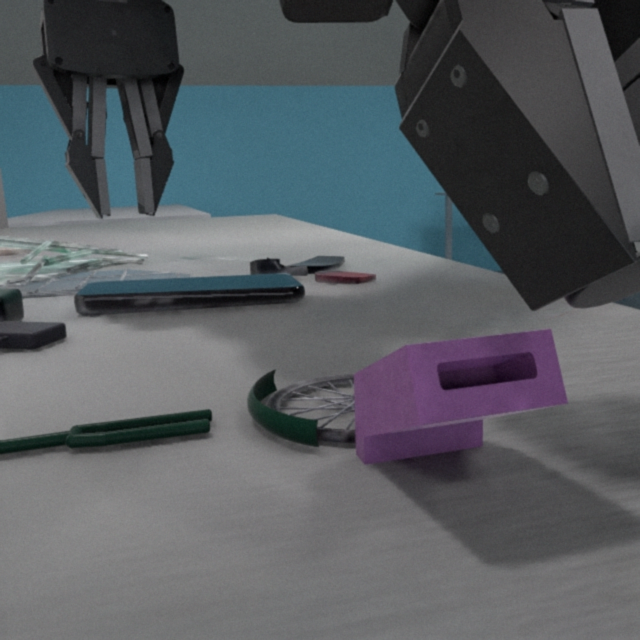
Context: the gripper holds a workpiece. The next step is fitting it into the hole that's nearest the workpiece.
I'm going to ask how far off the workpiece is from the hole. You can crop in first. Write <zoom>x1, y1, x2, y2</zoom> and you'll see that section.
<zoom>280, 150, 640, 510</zoom>
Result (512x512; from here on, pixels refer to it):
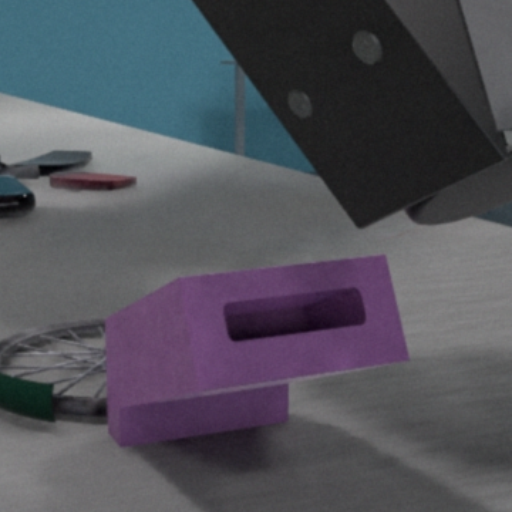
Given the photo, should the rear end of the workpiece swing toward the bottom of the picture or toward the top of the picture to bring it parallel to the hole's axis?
down
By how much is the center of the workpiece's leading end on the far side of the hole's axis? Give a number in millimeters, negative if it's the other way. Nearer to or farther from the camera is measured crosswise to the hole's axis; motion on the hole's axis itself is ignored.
7
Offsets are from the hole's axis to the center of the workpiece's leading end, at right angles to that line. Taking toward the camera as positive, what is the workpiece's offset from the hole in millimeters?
-7 mm
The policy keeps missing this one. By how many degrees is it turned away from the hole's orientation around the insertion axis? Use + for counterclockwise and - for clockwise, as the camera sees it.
6°
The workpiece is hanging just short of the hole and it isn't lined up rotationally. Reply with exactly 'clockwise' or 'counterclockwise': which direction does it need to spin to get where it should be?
clockwise
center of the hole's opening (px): [296, 313]
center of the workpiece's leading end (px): [443, 212]
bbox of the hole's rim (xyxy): [221, 286, 367, 342]
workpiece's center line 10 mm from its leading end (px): [488, 174]
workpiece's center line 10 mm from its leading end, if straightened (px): [495, 190]
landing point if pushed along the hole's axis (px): [316, 265]
